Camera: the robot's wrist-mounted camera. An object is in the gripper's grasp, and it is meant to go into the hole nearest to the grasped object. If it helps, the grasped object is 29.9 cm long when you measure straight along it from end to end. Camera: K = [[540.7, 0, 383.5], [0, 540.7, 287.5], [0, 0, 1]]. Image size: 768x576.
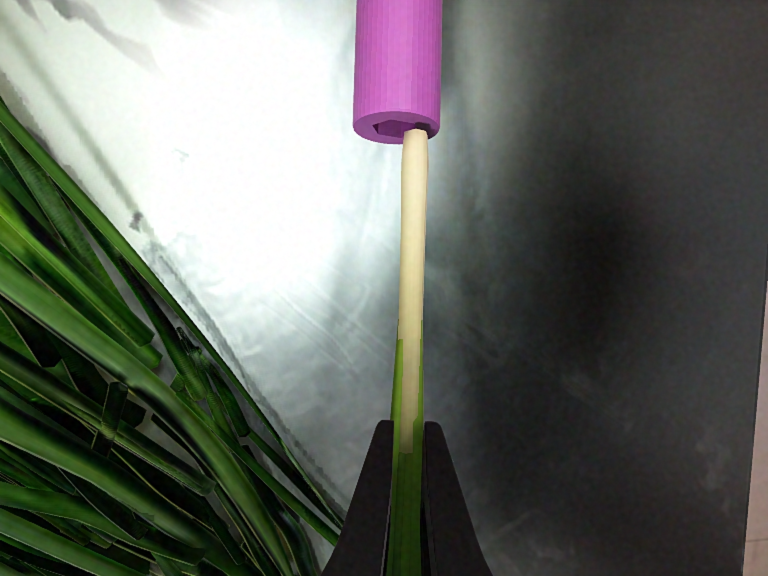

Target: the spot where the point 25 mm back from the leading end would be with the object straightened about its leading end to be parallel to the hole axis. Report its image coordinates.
x=413, y=230

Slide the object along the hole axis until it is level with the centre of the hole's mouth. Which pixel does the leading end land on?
x=416, y=121

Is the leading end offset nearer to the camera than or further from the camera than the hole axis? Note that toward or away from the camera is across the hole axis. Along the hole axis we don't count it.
nearer

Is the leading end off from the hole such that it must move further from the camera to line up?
yes

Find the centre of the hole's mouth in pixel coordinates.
x=396, y=129

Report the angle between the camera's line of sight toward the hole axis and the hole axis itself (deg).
68

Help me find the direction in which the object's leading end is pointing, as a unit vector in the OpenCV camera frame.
[0.03, -1.00, 0.09]

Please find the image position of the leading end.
x=416, y=128

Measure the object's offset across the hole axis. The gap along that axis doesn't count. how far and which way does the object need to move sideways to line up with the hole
4.9 mm left

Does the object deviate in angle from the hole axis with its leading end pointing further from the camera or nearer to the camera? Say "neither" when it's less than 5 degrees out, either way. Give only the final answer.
neither

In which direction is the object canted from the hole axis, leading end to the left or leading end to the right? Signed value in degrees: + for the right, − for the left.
0

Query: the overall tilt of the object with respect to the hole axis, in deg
0
